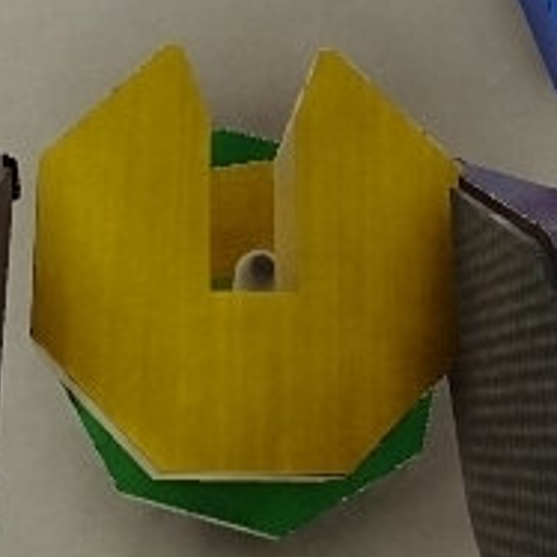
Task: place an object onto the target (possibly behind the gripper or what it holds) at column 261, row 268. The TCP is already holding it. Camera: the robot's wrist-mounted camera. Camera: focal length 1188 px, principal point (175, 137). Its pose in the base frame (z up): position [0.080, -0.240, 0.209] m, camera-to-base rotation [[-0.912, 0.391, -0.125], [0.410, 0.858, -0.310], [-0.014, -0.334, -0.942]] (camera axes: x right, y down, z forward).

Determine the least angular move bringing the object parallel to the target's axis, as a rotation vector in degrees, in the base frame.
[3, 3, 0]
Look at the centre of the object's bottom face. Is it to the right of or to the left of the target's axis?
left
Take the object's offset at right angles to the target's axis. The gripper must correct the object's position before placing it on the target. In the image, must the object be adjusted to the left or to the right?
To the right
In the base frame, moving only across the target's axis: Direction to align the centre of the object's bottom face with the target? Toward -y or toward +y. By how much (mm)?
-y, 3.9 mm
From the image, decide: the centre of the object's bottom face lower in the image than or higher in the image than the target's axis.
lower
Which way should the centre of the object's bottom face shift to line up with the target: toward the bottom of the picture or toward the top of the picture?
up
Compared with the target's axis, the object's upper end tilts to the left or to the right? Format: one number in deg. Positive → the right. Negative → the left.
4
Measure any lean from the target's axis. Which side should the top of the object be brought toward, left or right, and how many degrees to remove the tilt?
Left, 4°
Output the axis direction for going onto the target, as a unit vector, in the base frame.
[0.00, 0.00, -1.00]
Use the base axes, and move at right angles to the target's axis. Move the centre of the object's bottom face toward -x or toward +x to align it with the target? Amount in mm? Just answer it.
-x, 5.6 mm
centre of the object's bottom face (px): (236, 278)
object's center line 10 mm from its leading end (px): (249, 255)
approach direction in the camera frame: [0.01, 0.33, 0.94]
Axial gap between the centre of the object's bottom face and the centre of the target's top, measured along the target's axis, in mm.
Can't tell exactly when looking along the axis: probably 14 to 28 mm. A look from the side would help.
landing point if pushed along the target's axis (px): (230, 320)
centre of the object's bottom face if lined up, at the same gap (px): (273, 217)
